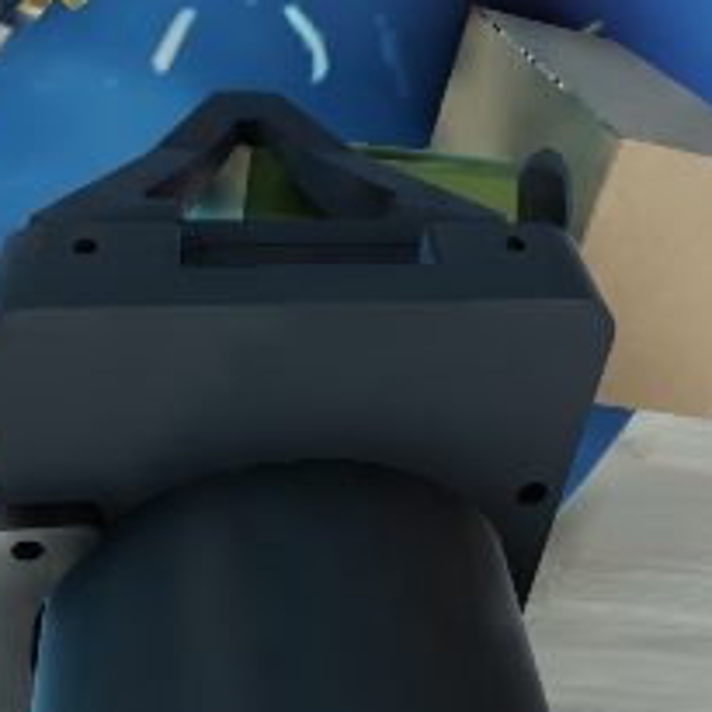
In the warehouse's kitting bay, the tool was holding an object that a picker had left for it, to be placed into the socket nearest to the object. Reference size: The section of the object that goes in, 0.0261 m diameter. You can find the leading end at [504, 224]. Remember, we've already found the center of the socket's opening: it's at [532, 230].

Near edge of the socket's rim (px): [563, 235]
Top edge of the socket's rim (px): [545, 159]
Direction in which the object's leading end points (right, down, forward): [0.99, 0.10, 0.05]
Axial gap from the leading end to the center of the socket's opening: 3.1 mm
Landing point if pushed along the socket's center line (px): [518, 227]

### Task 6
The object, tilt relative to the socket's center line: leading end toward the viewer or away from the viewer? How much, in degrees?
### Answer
Toward, 13 deg

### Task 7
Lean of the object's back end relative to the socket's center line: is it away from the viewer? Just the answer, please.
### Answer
Yes

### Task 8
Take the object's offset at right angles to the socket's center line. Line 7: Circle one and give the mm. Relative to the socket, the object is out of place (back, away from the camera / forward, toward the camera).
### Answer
Back, away from the camera, 6.9 mm

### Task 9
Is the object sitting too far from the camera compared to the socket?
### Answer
Yes

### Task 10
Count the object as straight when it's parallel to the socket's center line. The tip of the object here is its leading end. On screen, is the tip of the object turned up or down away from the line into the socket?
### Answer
up

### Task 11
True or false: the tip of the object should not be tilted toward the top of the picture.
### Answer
True
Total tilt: 14 deg
